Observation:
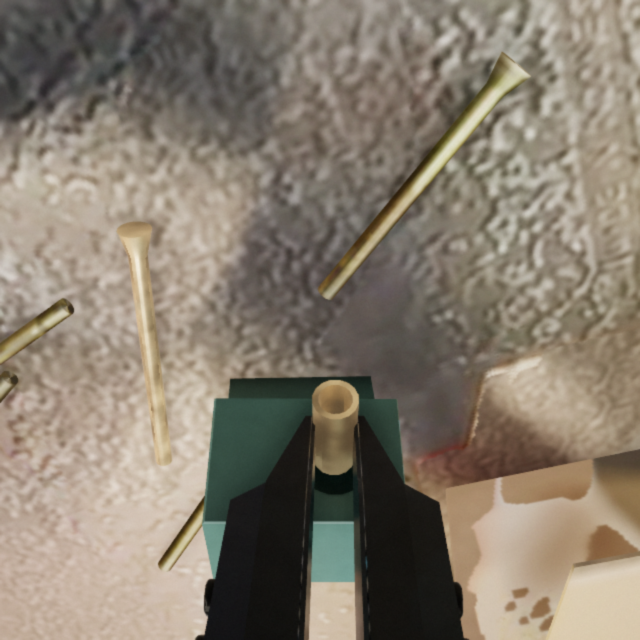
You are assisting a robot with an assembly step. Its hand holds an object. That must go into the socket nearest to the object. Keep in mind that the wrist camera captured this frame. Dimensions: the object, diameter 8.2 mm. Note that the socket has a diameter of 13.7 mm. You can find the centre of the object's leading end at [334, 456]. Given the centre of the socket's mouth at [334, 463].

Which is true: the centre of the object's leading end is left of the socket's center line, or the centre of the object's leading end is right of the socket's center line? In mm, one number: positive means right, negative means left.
-0.2
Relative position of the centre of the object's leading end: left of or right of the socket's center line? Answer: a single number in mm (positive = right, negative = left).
-0.2
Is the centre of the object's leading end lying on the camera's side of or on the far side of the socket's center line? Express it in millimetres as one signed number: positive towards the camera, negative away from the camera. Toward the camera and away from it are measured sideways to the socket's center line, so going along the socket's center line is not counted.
-0.1
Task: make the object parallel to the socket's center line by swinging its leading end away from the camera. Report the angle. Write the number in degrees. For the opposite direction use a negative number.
-3
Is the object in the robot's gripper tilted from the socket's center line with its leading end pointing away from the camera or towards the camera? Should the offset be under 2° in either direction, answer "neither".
away
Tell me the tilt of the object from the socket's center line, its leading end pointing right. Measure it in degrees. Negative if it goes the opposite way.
1
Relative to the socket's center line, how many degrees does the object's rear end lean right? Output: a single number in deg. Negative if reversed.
-1
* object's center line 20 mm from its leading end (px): [335, 401]
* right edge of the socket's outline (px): [369, 466]
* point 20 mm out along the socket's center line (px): [338, 406]
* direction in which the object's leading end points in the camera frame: [0.00, 0.63, 0.78]
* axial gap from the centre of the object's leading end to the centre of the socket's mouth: 2.7 mm
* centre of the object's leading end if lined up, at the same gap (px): [335, 456]
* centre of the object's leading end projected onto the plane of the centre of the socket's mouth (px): [333, 463]
